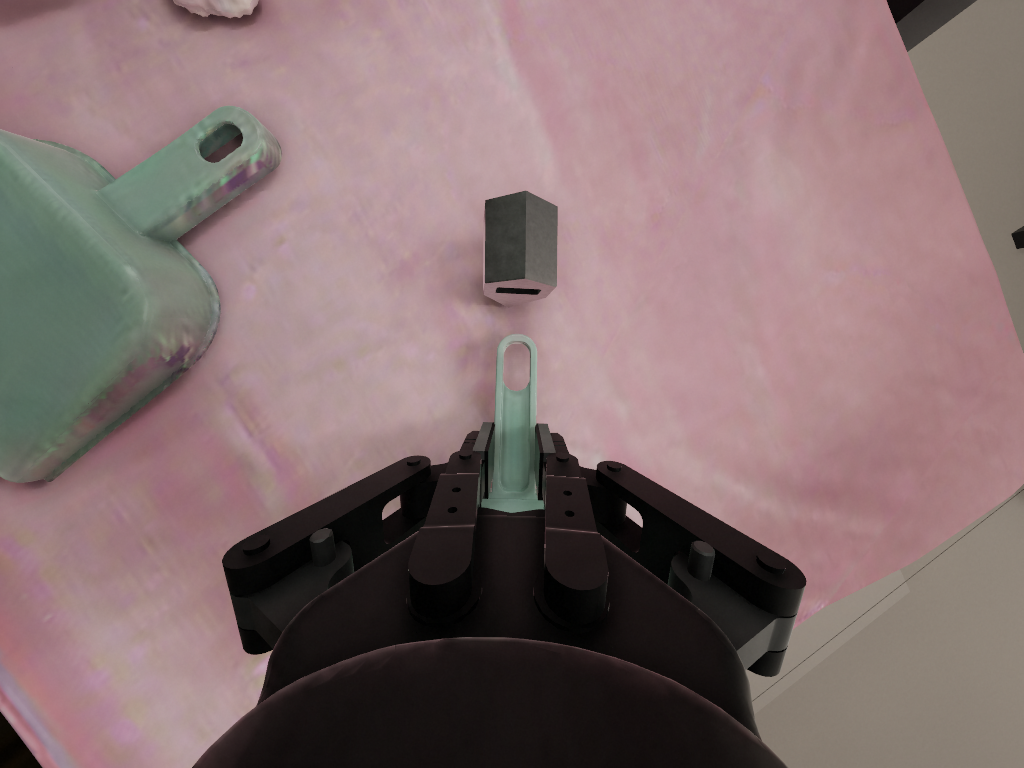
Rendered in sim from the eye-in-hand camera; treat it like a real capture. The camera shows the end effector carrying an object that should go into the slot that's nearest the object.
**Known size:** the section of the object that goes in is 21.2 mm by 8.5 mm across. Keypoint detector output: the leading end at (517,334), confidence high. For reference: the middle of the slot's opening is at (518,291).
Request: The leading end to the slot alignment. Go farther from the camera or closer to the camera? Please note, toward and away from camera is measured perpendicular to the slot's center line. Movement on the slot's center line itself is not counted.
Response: Closer
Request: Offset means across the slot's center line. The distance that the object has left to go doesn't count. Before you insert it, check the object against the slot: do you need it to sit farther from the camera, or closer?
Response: Closer
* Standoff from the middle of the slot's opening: 22 mm
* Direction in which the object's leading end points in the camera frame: [0.02, -1.00, 0.02]
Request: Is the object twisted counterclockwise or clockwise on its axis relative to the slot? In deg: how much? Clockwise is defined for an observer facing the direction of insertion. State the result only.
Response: 9° counterclockwise
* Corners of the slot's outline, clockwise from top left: (496,287), (542,289), (537,294), (495,292)
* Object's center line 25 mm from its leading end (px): (516,382)
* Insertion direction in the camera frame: [0.01, -1.00, -0.02]
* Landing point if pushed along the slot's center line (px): (517,293)
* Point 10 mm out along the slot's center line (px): (517,310)
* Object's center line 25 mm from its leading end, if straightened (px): (516,382)
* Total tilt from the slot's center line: 2°
